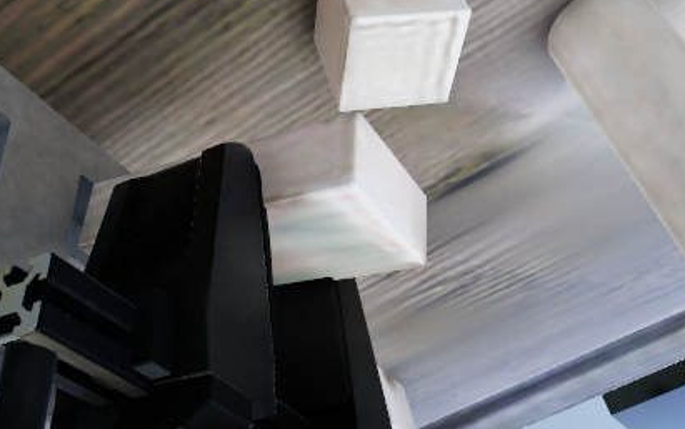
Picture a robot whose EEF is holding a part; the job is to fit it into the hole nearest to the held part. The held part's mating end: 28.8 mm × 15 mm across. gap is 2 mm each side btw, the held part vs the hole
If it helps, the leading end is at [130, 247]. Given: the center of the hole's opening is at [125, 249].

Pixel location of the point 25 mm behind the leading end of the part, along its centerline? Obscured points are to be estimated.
[228, 226]
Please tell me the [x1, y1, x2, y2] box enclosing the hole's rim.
[65, 172, 175, 321]
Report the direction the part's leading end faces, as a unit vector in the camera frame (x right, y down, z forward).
[-0.83, 0.21, 0.52]
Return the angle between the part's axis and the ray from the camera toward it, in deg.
50
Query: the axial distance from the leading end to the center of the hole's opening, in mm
1.3
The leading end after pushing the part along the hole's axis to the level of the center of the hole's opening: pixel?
[125, 249]
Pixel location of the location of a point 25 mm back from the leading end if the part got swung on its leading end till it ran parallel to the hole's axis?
[230, 215]
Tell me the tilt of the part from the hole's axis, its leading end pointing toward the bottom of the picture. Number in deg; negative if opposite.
-5
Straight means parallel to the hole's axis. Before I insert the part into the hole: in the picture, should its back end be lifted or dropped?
Lifted
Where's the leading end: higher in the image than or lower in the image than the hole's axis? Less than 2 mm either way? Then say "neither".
neither
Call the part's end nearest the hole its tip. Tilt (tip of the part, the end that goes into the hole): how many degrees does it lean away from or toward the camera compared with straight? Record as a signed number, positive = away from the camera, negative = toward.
4°
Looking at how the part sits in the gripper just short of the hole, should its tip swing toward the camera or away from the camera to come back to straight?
Its tip should swing 4° toward the camera.
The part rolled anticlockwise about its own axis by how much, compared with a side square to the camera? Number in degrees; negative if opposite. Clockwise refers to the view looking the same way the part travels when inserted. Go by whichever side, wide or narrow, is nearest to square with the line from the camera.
-35
